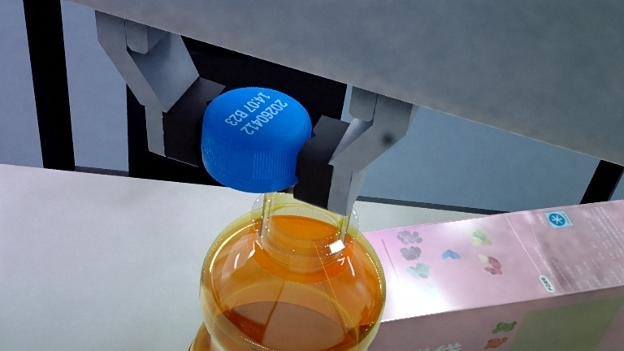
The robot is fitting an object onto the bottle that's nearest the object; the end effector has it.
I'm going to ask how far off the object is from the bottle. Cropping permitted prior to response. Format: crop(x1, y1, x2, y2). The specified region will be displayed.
crop(110, 20, 410, 320)
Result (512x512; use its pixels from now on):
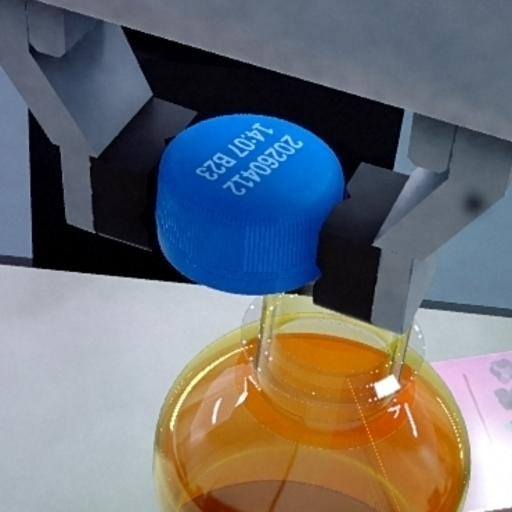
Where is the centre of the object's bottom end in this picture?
(247, 236)
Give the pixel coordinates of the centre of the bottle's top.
(335, 323)
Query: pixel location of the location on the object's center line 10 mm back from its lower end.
(251, 185)
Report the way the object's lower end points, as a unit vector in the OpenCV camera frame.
[-0.11, 0.75, 0.66]
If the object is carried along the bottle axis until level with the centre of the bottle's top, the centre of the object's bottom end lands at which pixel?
(237, 333)
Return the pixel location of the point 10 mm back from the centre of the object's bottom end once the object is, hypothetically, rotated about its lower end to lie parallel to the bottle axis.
(253, 185)
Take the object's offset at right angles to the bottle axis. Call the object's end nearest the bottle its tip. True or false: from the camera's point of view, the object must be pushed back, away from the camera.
True
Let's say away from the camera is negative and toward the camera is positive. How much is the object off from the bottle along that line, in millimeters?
+5.4 mm
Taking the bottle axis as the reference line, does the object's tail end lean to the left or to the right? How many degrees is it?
1 deg left
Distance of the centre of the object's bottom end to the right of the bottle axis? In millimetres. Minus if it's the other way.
-16.0
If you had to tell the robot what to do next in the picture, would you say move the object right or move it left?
I'd say move it right.
